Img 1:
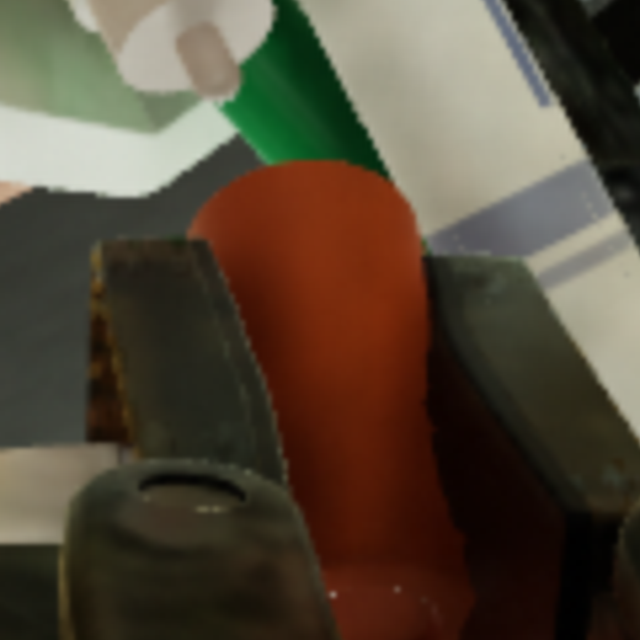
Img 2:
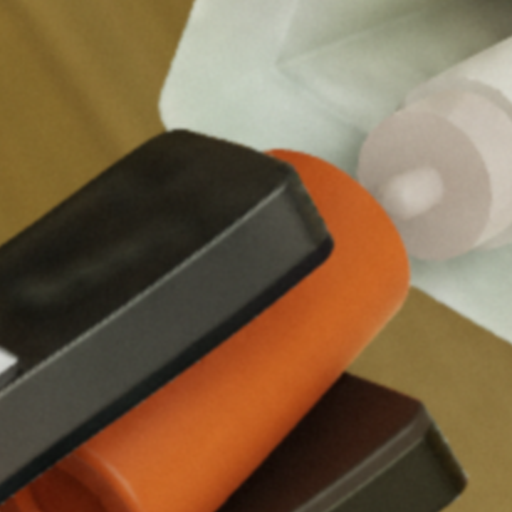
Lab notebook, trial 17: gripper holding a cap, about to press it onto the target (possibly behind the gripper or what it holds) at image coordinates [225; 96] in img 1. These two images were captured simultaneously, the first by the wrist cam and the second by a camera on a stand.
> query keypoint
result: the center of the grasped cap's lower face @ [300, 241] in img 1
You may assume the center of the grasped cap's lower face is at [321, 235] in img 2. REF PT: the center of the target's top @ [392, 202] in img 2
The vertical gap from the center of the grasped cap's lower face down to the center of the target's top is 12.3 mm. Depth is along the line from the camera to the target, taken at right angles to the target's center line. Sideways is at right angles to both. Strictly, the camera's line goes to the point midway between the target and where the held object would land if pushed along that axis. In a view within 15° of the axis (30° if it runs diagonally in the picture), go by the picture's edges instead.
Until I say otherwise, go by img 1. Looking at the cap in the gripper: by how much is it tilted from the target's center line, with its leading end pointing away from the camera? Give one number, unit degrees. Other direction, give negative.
26
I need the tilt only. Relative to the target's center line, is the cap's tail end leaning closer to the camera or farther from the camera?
Closer
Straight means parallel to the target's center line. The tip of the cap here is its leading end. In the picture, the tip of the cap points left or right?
right
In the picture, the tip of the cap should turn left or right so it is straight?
left
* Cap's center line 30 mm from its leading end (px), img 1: [359, 594]
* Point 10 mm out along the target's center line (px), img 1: [286, 214]
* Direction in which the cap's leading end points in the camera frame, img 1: [0.02, -0.68, 0.73]
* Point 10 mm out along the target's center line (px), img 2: [336, 227]
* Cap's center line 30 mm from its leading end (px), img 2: [88, 487]
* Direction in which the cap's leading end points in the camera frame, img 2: [0.54, -0.58, 0.61]
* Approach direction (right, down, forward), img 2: [0.42, -0.19, 0.89]
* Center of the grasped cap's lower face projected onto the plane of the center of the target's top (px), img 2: [389, 203]
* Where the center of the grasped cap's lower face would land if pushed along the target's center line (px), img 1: [225, 95]
